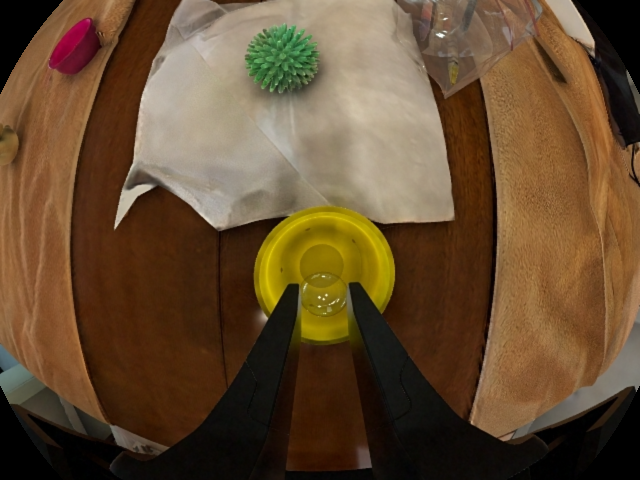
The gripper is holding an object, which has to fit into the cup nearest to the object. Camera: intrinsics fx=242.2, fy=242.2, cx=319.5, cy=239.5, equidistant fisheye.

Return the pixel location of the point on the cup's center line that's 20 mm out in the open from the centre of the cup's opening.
(330, 291)
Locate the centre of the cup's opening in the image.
(325, 279)
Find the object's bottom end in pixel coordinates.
(323, 291)
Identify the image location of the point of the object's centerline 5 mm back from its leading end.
(324, 297)
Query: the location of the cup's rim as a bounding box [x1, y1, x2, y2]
[259, 212, 390, 340]
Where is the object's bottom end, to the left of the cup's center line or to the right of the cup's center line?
Left
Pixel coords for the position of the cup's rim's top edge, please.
(326, 211)
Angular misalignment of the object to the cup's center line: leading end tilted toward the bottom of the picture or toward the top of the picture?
Up
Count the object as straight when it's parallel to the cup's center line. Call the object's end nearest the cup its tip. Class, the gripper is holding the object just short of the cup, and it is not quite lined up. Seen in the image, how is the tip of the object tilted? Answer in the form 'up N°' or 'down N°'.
up 10°
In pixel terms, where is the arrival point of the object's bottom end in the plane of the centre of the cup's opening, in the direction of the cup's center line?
(322, 289)
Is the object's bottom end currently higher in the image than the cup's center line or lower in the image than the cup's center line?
Lower
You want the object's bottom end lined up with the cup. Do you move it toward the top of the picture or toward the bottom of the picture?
Up
